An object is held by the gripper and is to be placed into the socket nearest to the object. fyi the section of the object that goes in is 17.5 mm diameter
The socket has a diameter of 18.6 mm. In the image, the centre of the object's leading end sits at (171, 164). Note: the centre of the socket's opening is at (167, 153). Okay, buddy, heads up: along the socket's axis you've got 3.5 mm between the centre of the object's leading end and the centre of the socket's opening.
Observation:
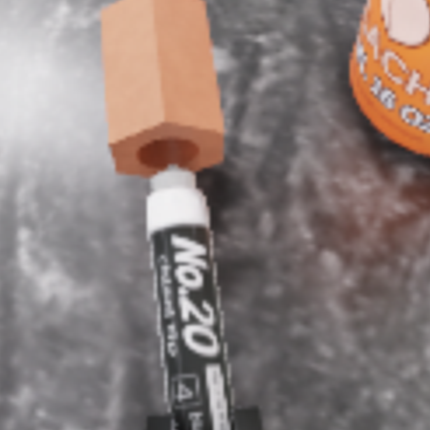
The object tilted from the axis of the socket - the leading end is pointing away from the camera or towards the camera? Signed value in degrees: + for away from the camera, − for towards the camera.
-4
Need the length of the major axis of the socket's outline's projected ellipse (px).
63 px
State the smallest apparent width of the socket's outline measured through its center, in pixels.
29 px
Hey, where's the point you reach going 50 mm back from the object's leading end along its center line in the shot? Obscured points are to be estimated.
(191, 333)
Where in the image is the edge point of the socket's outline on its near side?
(166, 138)
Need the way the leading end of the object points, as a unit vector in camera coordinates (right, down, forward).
[-0.12, -0.97, 0.22]
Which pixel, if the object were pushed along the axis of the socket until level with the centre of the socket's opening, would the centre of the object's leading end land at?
(170, 154)
